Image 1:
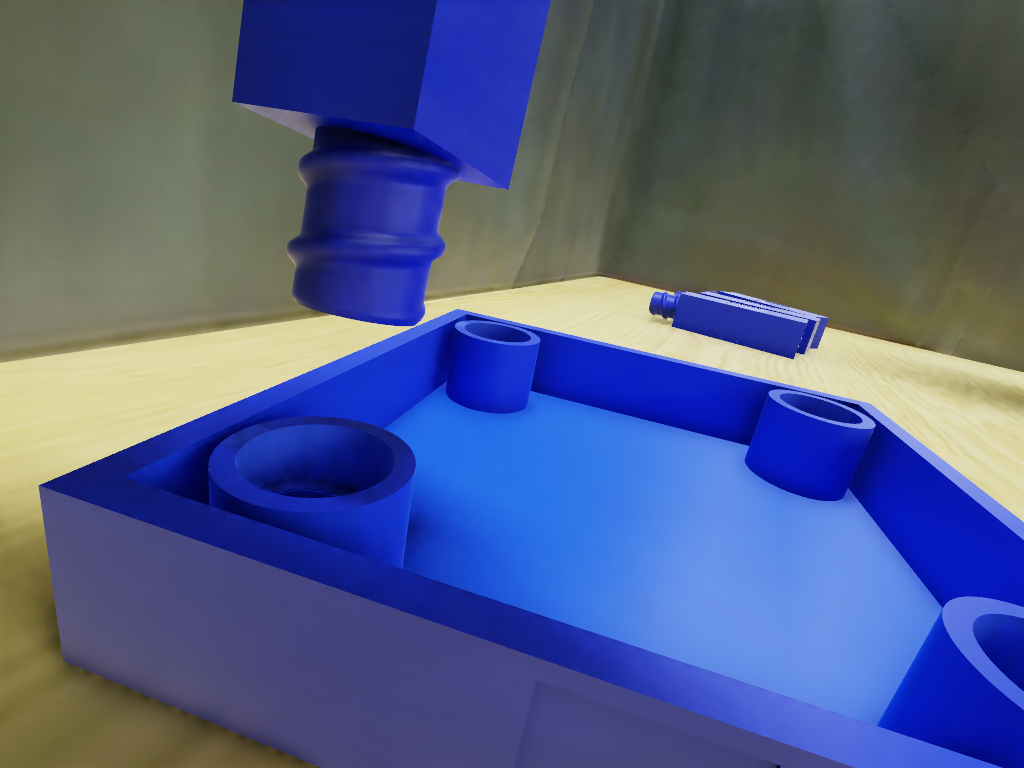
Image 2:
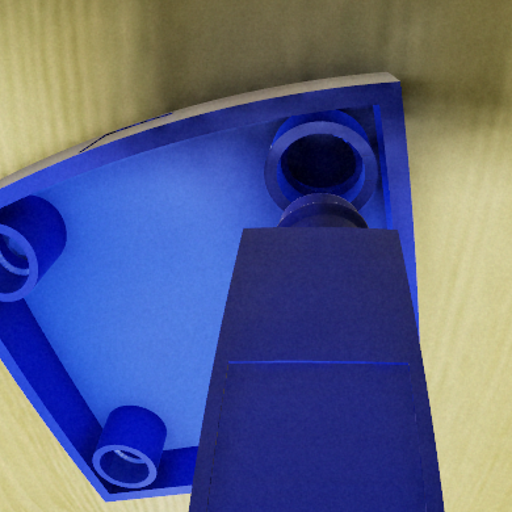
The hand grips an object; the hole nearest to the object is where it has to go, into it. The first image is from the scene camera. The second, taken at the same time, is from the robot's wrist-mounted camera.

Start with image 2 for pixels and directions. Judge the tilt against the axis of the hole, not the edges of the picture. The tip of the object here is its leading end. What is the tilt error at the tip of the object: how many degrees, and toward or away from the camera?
8° toward the camera
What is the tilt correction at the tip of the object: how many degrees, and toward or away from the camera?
8° away from the camera
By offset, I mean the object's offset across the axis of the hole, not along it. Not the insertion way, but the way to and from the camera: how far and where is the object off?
7 mm too far from the camera
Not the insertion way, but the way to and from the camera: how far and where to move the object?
7 mm closer to the camera
